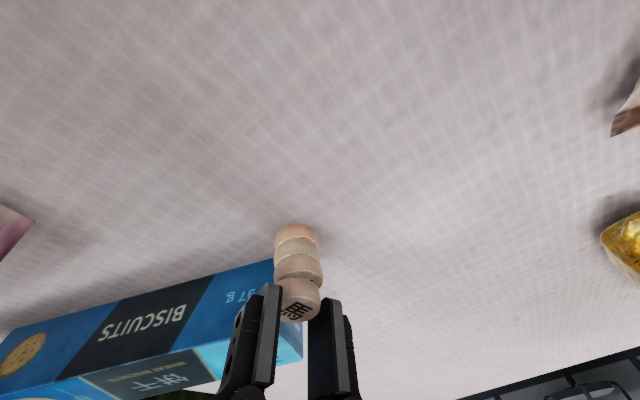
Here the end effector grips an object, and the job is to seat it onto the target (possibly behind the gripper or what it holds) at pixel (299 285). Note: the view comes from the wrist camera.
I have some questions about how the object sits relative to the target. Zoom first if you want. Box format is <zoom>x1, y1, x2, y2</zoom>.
<zoom>240, 230, 340, 330</zoom>
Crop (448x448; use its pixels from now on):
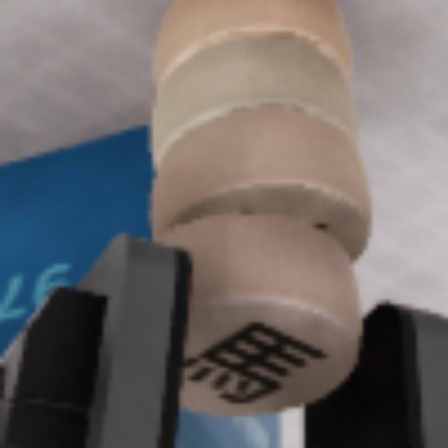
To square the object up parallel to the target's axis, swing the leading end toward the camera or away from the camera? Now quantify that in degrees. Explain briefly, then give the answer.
If it were straight, the object would be seen about 60° from end-on
It's seen about 58° from end-on
Its tail end leans 60 - 58 = 2° toward the camera, so its leading end points away from the camera
Final answer: 2 degrees toward
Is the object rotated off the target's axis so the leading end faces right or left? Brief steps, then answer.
Leading end at (244, 273)
10 mm back along its center line: (243, 359)
If it were straight, that would be at (248, 360)
The difference has a component of 5.7 px left
At about 9.61 px/mm, that's 5.7 / 9.61 = 0.6 mm
Its tail end leans asin(0.6 / 10) = 3° that way, so its leading end points right
Final answer: Right
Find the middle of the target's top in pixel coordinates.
(264, 247)
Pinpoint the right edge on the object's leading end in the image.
(354, 269)
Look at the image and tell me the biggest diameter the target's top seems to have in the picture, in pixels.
219
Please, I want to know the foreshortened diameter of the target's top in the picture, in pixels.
119
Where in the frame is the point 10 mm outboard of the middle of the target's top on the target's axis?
(269, 331)
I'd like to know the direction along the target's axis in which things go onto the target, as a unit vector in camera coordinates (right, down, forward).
[-0.12, -0.65, 0.75]
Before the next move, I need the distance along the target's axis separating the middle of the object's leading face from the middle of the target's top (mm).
2.2
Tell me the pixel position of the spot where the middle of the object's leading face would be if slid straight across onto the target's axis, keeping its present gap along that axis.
(265, 264)
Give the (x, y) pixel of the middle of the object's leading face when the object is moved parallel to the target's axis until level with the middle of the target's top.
(243, 255)
